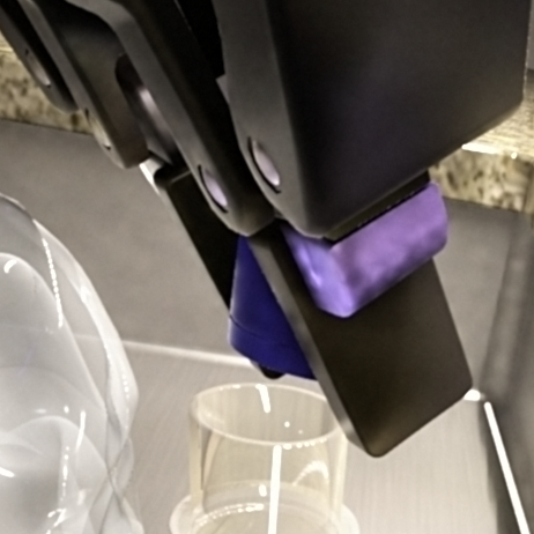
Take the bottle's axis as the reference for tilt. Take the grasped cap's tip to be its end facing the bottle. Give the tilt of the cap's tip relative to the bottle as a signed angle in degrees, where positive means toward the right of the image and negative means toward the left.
-4°
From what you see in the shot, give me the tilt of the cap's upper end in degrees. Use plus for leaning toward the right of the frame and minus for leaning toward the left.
4°
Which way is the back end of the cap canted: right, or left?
It's canted right.
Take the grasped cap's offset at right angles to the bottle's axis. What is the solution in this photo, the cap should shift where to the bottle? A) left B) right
A
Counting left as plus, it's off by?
-7.8 mm
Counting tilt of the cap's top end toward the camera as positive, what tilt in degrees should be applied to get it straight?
4°
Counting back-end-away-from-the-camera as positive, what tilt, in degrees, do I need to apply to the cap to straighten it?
-4 degrees
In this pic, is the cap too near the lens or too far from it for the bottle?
Too far
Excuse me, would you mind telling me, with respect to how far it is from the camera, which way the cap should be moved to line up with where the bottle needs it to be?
Nearer the camera
